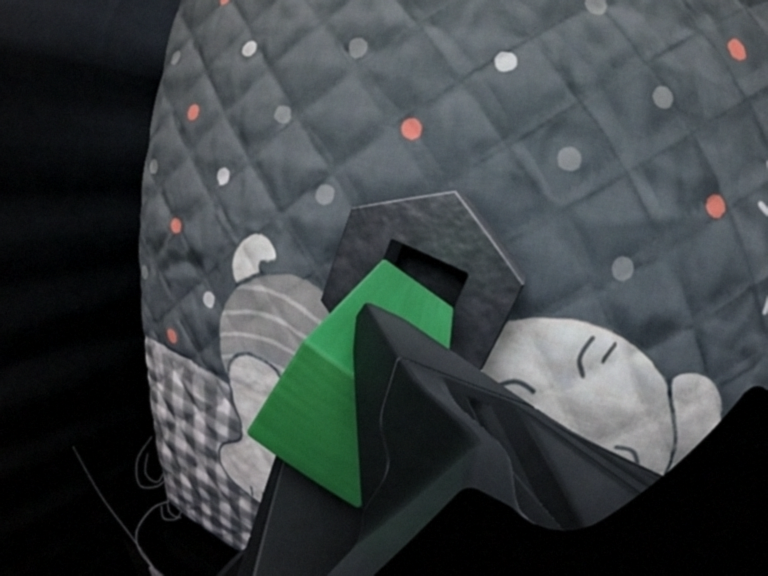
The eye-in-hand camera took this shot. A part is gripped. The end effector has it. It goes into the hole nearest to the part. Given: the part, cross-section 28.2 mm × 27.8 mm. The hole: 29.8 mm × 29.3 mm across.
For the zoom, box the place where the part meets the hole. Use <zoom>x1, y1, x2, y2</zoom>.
<zoom>130, 120, 520, 510</zoom>
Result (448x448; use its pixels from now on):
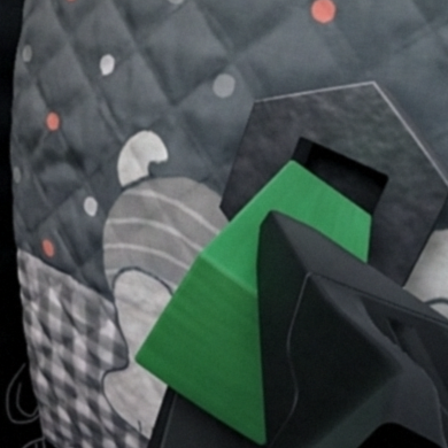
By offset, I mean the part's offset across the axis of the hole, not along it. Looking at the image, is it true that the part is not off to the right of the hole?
Yes
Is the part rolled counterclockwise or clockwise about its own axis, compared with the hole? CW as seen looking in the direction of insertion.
clockwise
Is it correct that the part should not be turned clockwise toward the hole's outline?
Yes
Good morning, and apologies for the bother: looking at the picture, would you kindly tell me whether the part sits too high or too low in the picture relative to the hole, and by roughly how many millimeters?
Too low, by 6.1 mm
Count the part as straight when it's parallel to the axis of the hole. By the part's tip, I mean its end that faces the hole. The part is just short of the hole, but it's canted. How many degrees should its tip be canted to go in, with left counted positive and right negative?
-9.6°
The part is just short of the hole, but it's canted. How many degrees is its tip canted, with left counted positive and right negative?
+9.6°
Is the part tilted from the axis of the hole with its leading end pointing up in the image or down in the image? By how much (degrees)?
up, 4.7 deg
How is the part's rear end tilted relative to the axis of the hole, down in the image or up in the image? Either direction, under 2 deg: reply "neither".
down
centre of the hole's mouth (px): [326, 199]
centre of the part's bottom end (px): [305, 224]
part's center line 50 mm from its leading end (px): [261, 309]
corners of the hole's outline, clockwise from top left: [299, 135], [389, 176], [351, 261], [268, 219]
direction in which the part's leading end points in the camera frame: [0.20, -0.27, 0.94]
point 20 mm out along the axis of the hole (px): [304, 213]
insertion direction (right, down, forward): [0.36, -0.18, 0.92]
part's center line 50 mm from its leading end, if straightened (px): [220, 285]
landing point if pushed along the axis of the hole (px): [314, 217]
